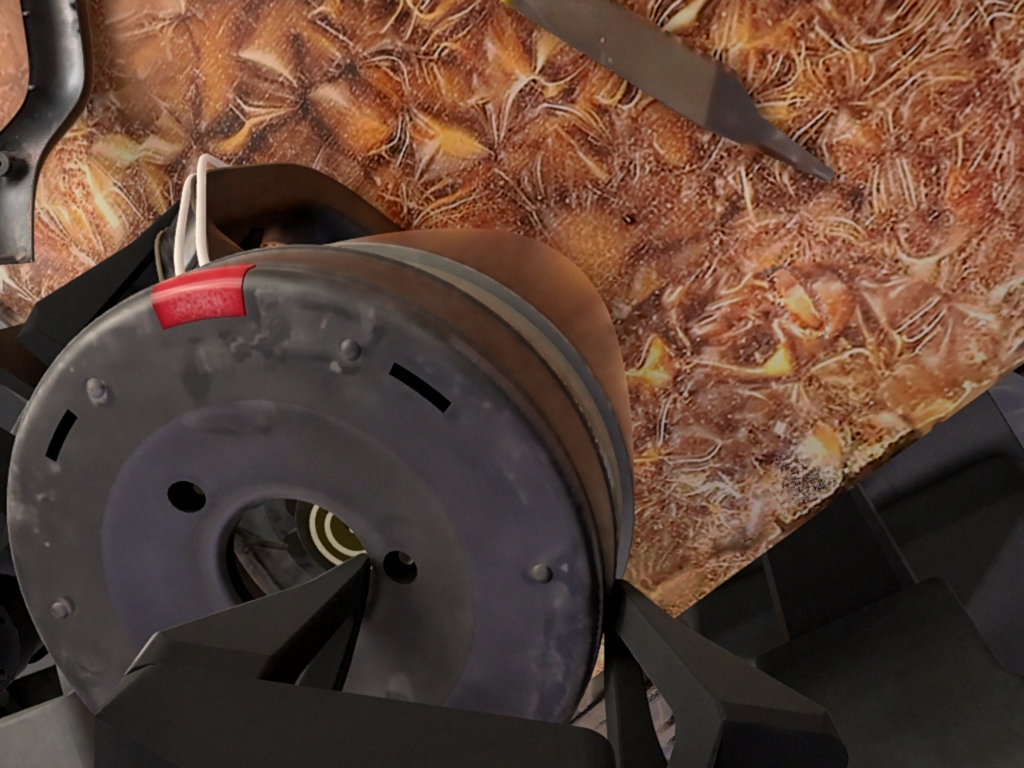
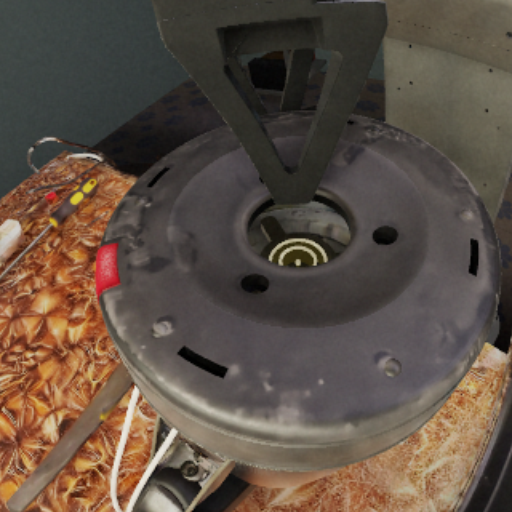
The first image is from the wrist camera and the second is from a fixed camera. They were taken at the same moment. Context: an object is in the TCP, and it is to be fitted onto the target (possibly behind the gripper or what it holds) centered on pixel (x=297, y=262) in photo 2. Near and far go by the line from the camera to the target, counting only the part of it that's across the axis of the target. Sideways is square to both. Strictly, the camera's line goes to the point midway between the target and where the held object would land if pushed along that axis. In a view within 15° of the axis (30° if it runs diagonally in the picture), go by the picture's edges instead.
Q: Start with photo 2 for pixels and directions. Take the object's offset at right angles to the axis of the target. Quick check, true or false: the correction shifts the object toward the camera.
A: False

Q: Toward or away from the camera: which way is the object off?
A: Toward the camera
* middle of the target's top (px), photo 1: [353, 528]
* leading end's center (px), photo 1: [332, 530]
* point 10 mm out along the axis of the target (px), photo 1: [339, 546]
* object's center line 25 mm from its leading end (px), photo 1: [291, 578]
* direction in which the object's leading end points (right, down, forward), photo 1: [0.17, -0.28, 0.94]
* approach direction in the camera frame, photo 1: [0.18, -0.29, 0.94]
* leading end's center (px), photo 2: [299, 265]
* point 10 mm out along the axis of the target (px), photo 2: [298, 244]
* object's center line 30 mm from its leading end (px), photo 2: [298, 206]
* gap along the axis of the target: 3.3 mm
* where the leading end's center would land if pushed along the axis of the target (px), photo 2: [298, 271]
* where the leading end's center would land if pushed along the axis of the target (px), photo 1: [336, 525]
